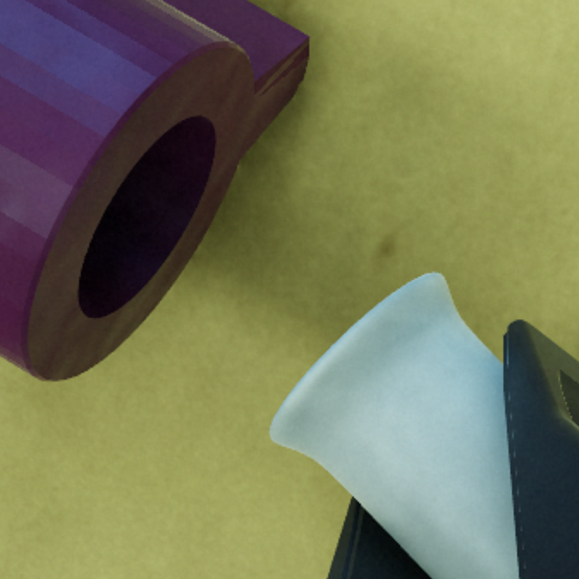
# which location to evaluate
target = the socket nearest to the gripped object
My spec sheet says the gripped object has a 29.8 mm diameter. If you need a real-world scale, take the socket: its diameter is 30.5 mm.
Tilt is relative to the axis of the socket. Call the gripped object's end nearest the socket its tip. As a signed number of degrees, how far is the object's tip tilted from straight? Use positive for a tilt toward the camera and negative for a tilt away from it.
-2.2°
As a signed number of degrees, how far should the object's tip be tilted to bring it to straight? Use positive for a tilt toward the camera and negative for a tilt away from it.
+2.2°
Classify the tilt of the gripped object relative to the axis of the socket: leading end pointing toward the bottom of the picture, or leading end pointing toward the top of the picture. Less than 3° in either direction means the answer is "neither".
up
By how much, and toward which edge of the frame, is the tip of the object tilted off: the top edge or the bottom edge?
14.7° toward the top edge
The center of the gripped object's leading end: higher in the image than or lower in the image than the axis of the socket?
lower
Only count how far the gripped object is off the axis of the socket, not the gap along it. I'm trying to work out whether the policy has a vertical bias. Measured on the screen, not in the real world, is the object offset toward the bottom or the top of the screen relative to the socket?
Bottom
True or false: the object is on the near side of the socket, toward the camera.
True
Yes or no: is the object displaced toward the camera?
Yes
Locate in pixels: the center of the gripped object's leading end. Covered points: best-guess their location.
(353,353)
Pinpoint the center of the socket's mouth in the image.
(150,218)
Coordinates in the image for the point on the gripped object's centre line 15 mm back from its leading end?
(435,437)
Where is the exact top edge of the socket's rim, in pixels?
(210,120)
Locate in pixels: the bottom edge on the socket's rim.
(90,317)
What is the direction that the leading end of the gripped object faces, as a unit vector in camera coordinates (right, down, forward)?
[-0.70, -0.71, 0.11]
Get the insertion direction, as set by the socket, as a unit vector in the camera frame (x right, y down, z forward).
[-0.86, -0.51, 0.07]
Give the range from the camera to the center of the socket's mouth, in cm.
16.8 cm
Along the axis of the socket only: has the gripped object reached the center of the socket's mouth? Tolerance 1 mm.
no
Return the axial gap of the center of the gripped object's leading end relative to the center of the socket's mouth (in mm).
33.0
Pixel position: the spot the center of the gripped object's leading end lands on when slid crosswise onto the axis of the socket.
(363,345)
